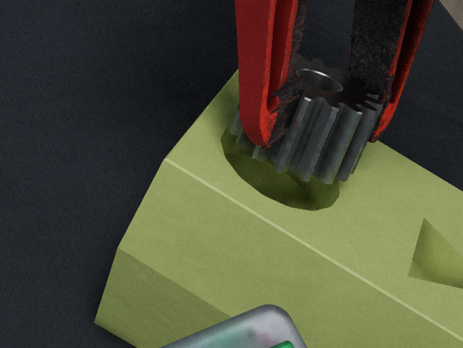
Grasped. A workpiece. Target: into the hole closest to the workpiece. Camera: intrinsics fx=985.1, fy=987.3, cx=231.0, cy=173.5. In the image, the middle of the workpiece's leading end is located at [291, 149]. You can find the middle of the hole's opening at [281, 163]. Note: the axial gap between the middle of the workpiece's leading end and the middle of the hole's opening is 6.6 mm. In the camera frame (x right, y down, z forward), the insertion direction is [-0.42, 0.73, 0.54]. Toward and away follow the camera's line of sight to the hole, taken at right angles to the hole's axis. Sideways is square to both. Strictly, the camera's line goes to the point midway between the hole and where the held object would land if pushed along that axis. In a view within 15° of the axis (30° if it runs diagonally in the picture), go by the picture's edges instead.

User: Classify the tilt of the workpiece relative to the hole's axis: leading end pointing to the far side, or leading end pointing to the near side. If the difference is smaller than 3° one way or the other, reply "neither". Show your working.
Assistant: Leading end at [291, 149]
20 mm back along its center line: [313, 94]
If it were straight, that would be at [320, 102]
The difference has a component of 3.8 px to the far side
At about 1.43 px/mm, that's 3.8 / 1.43 = 2.7 mm
Its back end leans asin(2.7 / 20) = 8° that way, so its leading end points to the near side
Final answer: near side
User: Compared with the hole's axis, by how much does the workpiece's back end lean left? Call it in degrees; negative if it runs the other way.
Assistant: 9
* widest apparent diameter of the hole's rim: 132 px
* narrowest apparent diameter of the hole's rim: 68 px
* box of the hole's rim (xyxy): [221, 120, 339, 210]
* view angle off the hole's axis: 59°
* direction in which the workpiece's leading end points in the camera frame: [-0.32, 0.85, 0.41]
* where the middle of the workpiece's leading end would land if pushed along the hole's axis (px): [282, 164]
